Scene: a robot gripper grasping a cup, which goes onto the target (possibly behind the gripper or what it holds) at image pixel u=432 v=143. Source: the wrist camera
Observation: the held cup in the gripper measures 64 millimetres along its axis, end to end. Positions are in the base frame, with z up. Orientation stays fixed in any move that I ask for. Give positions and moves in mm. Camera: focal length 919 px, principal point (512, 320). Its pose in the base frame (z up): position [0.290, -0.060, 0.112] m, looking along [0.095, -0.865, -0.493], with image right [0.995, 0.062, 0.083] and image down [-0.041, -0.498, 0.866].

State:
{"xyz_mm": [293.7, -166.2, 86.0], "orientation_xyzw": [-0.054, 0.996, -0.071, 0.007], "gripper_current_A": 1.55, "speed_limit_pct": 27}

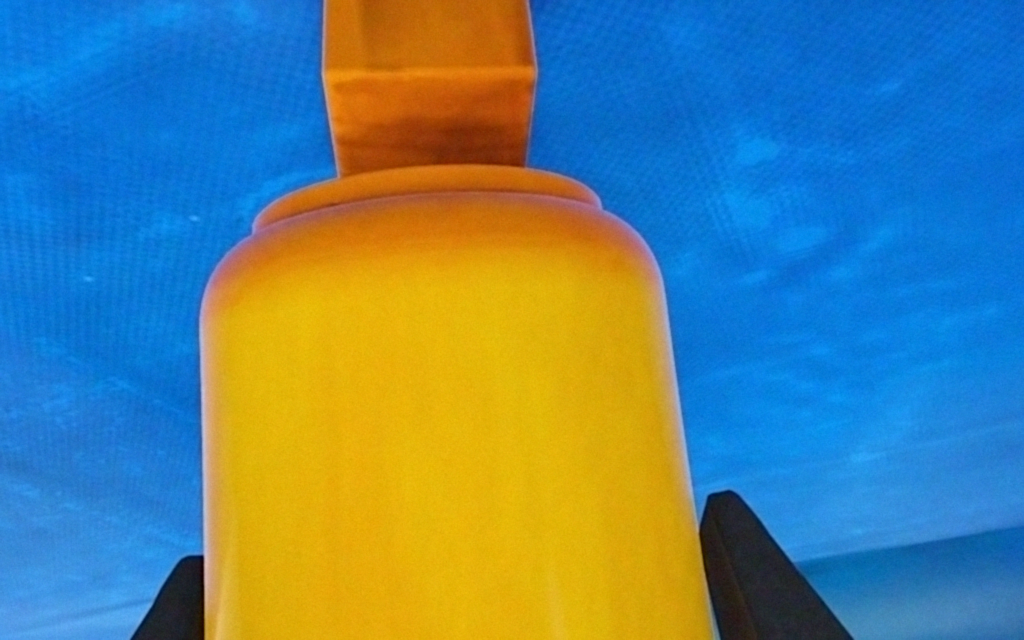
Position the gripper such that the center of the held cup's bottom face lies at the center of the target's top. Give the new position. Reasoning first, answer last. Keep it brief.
Now at [293.7, -166.2, 86.0]
Move by [0.9, -7.8, -18.0]
x: 293.7 + 0.9 = 294.6
y: -166.2 - 7.8 = -174.0
z: 86.0 - 18.0 = 68.0
So: [294.6, -174.0, 68.0]
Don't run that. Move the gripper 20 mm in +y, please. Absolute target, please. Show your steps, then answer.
Now at [293.7, -166.2, 86.0]
Move by [0.0, 20.0, 0.0]
x: 293.7 + 0.0 = 293.7
y: -166.2 + 20.0 = -146.2
z: 86.0 + 0.0 = 86.0
So: [293.7, -146.2, 86.0]
